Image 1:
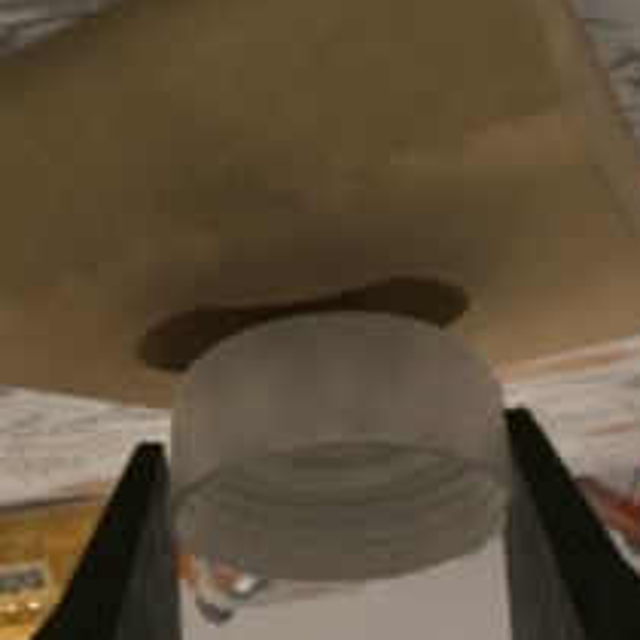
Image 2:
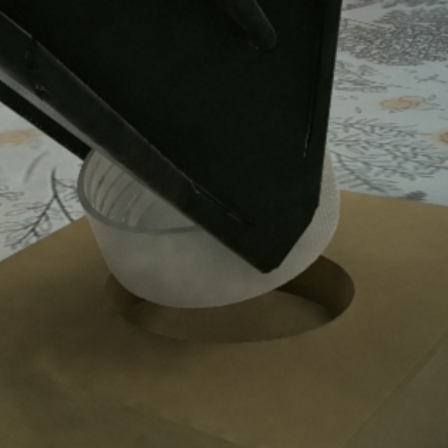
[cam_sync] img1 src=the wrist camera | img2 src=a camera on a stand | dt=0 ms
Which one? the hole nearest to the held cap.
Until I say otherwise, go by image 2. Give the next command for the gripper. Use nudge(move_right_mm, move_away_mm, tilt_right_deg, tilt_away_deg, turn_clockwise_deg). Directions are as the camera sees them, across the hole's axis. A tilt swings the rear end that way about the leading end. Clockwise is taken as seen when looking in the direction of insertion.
nudge(0.7, -2.9, 13, 16, 0)
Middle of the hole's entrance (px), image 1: [302, 332]
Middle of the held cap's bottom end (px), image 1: [337, 399]
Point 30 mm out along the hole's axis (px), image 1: [341, 577]
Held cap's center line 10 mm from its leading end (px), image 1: [341, 474]
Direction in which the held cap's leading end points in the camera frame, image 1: [-0.04, -0.90, 0.43]
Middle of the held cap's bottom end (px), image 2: [220, 230]
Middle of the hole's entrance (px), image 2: [225, 284]
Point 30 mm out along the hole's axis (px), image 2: [222, 114]
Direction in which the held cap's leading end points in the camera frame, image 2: [0.36, 0.77, 0.52]
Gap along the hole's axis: 9 mm
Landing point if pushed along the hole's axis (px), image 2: [221, 277]
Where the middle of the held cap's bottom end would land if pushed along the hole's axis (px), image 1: [326, 330]
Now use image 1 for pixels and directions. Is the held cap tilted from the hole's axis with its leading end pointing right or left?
Right
